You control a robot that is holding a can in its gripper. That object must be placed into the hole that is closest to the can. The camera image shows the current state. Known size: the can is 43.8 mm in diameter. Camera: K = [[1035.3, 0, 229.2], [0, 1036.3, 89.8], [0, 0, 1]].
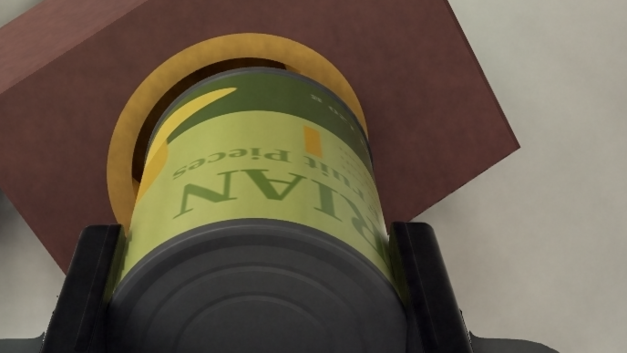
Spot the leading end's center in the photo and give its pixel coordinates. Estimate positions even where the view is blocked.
[258, 173]
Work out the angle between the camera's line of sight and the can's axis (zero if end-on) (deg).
25.7°
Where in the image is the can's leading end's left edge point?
[144, 169]
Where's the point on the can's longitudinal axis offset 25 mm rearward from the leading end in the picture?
[257, 237]
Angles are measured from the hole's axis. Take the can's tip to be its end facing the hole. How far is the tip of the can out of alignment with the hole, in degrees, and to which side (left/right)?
15.9 degrees, right
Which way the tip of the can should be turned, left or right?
It should be turned to the left.
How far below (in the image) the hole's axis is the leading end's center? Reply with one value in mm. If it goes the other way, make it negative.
-2.4
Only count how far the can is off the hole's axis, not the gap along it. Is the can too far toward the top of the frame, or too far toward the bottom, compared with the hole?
Too far toward the top
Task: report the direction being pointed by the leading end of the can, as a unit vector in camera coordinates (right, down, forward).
[0.03, -0.36, 0.93]
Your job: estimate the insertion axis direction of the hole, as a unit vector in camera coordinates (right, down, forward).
[-0.24, -0.27, 0.93]
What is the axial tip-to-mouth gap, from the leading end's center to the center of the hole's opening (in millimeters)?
11.3 mm
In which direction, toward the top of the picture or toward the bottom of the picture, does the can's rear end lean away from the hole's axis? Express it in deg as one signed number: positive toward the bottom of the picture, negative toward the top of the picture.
4.7
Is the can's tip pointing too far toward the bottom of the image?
No
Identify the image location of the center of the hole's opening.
[241, 165]
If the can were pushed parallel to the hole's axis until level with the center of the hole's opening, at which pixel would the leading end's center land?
[243, 154]
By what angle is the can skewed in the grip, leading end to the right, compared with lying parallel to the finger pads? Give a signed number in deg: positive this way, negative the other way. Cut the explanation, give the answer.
0.1
